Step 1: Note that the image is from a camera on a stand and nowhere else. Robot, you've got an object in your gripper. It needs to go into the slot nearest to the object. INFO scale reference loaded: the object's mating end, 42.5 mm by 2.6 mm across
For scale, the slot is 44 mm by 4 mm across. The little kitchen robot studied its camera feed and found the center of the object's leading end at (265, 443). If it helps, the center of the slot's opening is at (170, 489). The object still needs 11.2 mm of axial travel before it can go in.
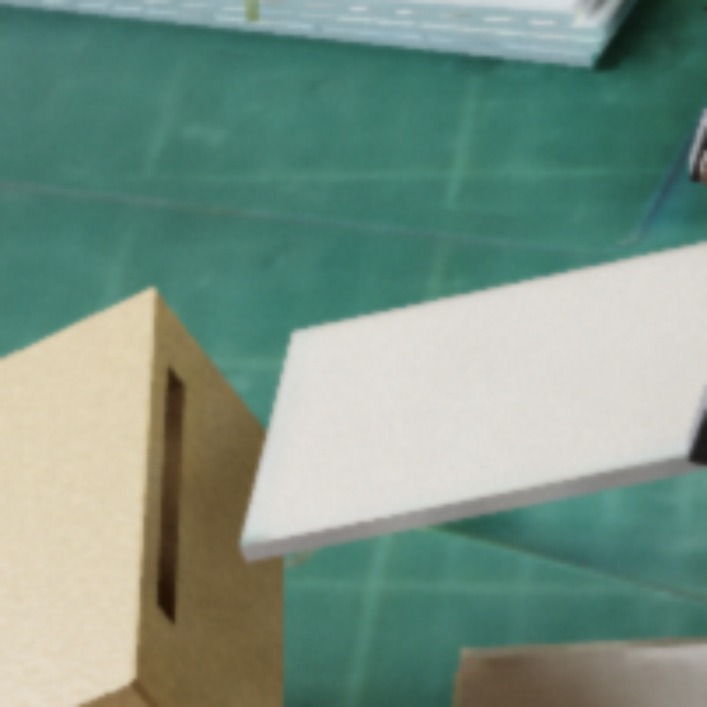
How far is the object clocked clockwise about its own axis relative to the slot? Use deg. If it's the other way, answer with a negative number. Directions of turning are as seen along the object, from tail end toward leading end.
6
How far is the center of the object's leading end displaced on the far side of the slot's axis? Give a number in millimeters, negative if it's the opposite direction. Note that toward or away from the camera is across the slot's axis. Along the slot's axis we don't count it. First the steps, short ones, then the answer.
Leading end at (265, 443), slot at (170, 489)
Gap along the axis ≈ 11.2 mm
Pushed straight in, it lands at (183, 479)
Its miss has a component of 15.8 px further from the camera
Scale that way ≈ 3.04 px/mm
Offset = 15.8 / 3.04 = 5.2 mm
Answer: 5.2
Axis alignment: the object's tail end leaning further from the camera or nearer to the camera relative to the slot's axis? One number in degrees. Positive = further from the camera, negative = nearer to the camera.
2
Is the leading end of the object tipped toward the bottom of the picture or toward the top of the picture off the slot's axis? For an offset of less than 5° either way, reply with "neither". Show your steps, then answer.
Leading end at (265, 443)
30 mm back along its center line: (515, 390)
If it were straight, that would be at (495, 341)
The difference has a component of 53.7 px toward the bottom of the picture
At about 8.84 px/mm, that's 53.7 / 8.84 = 6.1 mm
Its tail end leans asin(6.1 / 30) = 12° that way, so its leading end points toward the top of the picture
Answer: up
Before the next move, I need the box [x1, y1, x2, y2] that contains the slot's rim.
[155, 363, 184, 626]
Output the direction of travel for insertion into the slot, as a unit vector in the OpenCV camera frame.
[-0.78, 0.41, 0.47]
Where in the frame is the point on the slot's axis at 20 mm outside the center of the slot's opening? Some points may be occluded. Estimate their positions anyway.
(319, 423)
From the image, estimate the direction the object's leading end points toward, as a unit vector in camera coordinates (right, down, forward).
[-0.86, 0.22, 0.46]
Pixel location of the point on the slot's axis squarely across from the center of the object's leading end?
(253, 452)
